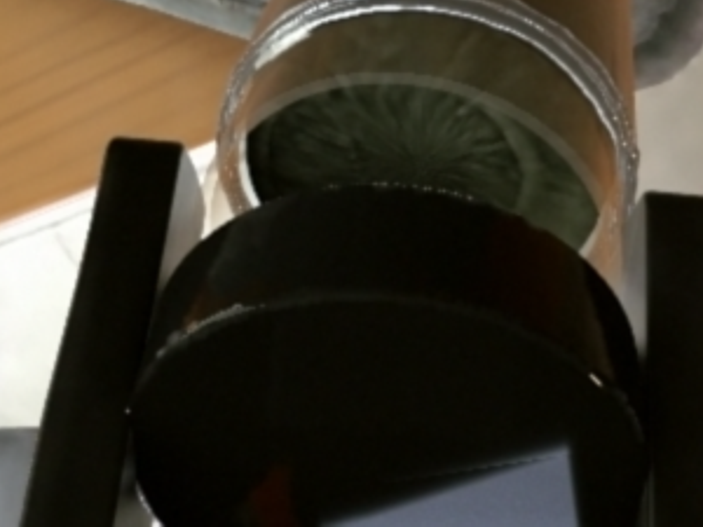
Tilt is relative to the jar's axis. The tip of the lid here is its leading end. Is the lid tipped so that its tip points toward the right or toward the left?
Its tip points toward the left.

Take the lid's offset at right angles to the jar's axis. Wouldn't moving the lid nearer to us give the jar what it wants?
Yes

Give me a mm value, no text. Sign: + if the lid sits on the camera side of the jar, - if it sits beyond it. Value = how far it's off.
-8.9

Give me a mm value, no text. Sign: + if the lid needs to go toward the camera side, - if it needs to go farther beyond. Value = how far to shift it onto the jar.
8.9

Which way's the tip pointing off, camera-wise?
Toward the camera.

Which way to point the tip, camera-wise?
Away from the camera.

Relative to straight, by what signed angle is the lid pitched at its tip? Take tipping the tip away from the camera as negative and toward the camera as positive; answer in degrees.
+3°
